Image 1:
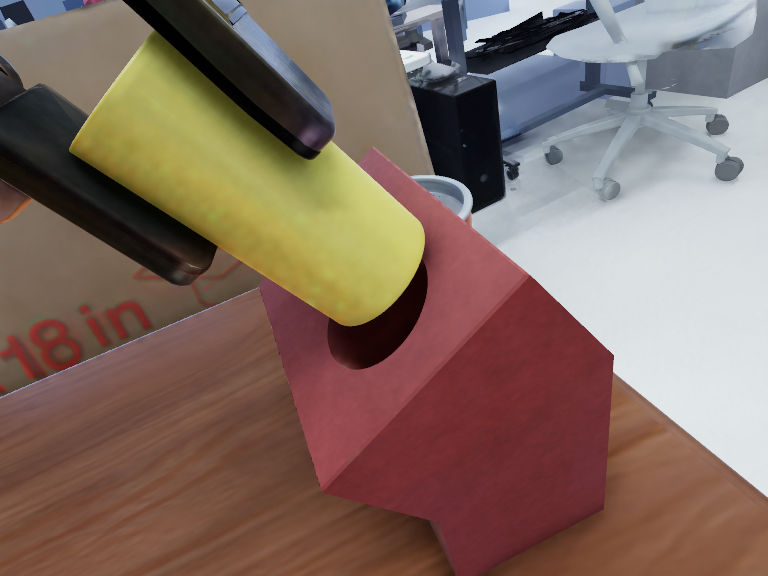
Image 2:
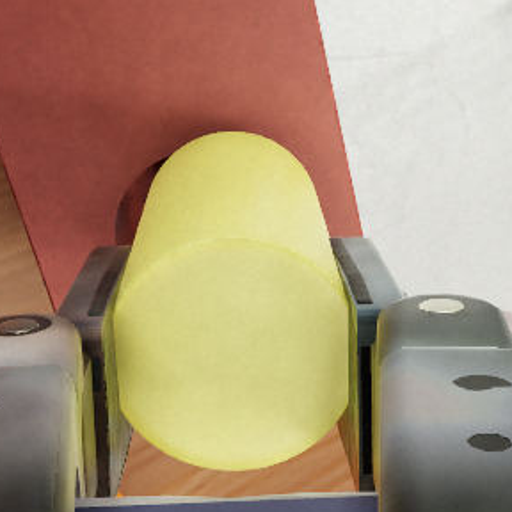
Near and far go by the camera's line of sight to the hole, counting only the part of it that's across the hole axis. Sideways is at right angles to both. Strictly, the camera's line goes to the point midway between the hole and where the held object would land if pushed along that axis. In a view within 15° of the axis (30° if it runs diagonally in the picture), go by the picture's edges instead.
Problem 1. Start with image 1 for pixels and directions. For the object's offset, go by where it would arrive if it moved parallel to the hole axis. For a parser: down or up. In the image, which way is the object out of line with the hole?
up
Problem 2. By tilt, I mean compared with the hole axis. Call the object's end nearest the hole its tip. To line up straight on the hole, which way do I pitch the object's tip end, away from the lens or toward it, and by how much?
Away from the lens, 3.8°
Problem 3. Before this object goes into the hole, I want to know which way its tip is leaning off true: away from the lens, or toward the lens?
Toward the lens
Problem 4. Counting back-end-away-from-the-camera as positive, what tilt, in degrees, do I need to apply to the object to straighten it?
-3.8 degrees
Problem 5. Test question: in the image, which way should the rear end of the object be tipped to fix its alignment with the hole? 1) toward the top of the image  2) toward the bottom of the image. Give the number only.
2
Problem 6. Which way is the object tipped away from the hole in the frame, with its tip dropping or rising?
dropping
